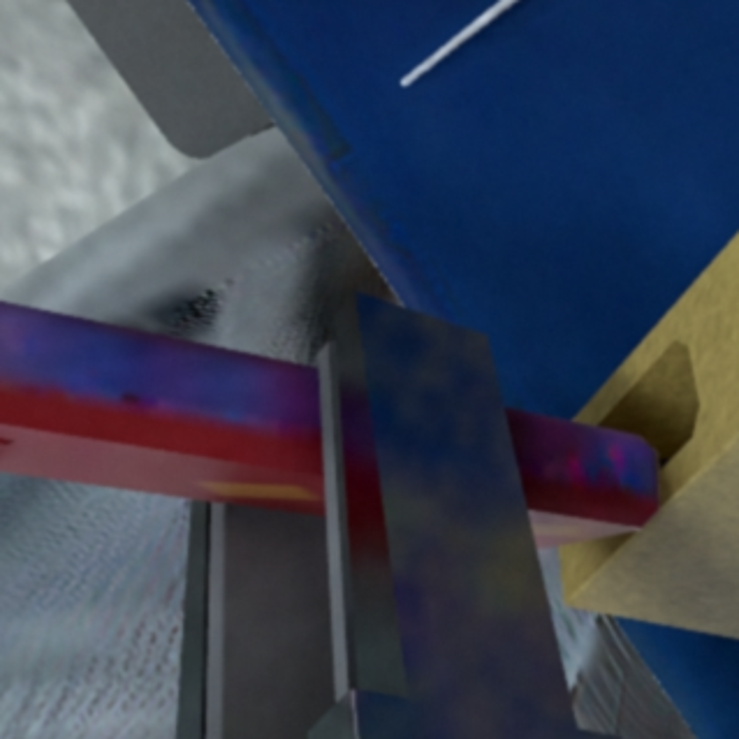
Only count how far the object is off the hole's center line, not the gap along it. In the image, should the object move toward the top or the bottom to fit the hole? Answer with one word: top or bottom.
top
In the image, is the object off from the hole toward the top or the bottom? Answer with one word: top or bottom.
bottom
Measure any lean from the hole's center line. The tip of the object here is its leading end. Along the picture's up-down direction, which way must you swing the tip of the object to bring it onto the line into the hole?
Downward
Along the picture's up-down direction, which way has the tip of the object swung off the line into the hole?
Upward
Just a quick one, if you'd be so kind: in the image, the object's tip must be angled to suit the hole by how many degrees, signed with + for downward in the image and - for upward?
+1.8°
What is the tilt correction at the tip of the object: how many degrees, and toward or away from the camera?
10.8° toward the camera
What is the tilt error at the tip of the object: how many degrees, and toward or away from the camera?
10.8° away from the camera
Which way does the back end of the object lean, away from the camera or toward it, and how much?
Toward the camera, 10.8 degrees.
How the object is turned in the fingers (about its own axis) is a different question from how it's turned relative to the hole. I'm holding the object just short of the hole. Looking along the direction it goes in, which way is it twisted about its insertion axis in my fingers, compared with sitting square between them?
Clockwise
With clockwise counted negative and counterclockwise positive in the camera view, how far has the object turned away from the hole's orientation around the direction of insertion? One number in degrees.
-20.5°
